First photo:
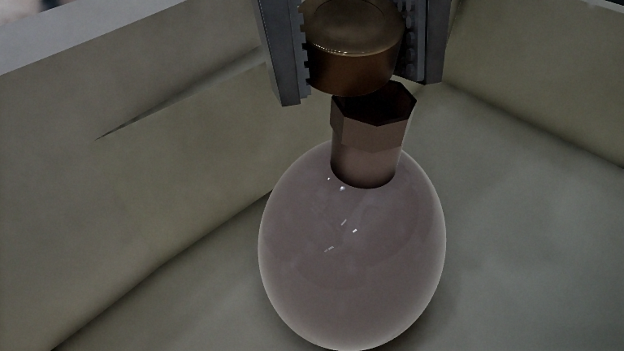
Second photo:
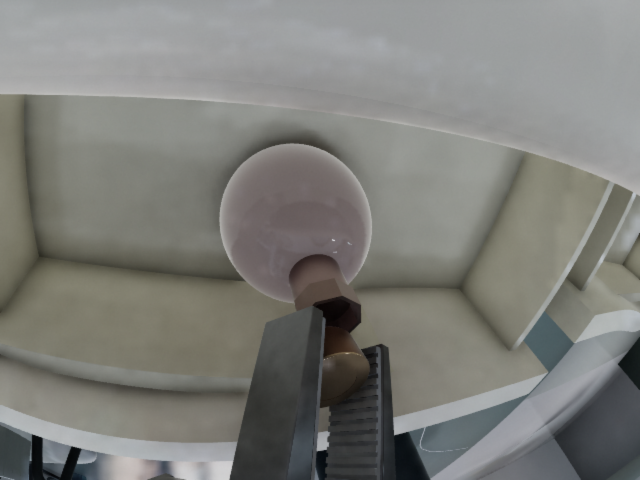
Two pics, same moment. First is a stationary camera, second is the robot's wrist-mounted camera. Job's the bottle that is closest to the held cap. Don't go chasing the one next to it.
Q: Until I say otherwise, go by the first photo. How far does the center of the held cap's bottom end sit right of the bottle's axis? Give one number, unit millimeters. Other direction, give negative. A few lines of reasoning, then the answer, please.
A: Leading end at [344, 62], bottle at [374, 98]
Gap along the axis ≈ 4.1 mm
Pushed straight on, it lands at [343, 74]
Its miss has a component of 33.9 px left
Scale that way ≈ 3.44 px/mm
Offset = 33.9 / 3.44 = 9.9 mm
Answer: -9.9
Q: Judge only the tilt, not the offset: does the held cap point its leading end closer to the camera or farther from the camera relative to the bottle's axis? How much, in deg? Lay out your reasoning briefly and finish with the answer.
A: If it were straight, the held cap would be seen about 59° from end-on
It's seen about 51° from end-on
Its tail end leans 59 - 51 = 8° closer to the camera, so its leading end points farther from the camera
Answer: Farther, 8°
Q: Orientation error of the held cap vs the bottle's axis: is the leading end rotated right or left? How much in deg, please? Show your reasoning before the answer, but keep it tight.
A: Leading end at [344, 62]
10 mm back along its center line: [347, 32]
If it were straight, that would be at [347, 29]
The difference has a component of 1.1 px right
At about 3.67 px/mm, that's 1.1 / 3.67 = 0.3 mm
Its tail end leans asin(0.3 / 10) = 2° that way, so its leading end points left
Answer: Left, 2°
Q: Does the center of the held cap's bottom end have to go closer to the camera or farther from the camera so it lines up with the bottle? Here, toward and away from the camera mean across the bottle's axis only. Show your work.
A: The first photo: leading end at [344, 62], bottle at [374, 98]
The second photo: leading end at [317, 355], bottle at [331, 321]
Let g be the gap along the axis, d the offset away from the first photo's camera, and s the offset to the right in the first photo
s ≈ -9.8 mm
In the first photo it looks 9.0 mm out along the axis: 0.81 g + 0.58 d + 0.03 s = 9.0
In the second photo it looks -9.1 mm across the axis (right is positive): -0.99 d - 0.12 s = -9.1
Solving: g = 4.0 mm, d = 10.4 mm
Answer: Closer
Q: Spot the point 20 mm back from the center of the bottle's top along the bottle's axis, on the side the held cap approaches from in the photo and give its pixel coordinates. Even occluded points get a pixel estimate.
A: [386, 30]
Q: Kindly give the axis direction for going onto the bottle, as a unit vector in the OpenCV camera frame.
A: [-0.01, 0.67, 0.75]
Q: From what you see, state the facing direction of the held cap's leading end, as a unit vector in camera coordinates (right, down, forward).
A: [-0.02, 0.55, 0.83]
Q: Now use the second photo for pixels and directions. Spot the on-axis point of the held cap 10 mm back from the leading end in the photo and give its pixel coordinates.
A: [327, 374]
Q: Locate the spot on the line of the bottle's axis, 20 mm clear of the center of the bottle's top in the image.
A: [347, 365]
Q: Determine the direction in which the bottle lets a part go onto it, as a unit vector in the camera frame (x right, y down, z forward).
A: [-0.23, -0.51, 0.83]
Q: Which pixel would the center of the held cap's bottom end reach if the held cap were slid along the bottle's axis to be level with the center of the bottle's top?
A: [315, 347]
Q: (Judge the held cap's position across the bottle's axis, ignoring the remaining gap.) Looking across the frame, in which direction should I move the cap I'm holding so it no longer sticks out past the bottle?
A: To the right.
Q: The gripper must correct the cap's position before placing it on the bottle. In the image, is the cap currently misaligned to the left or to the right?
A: To the left
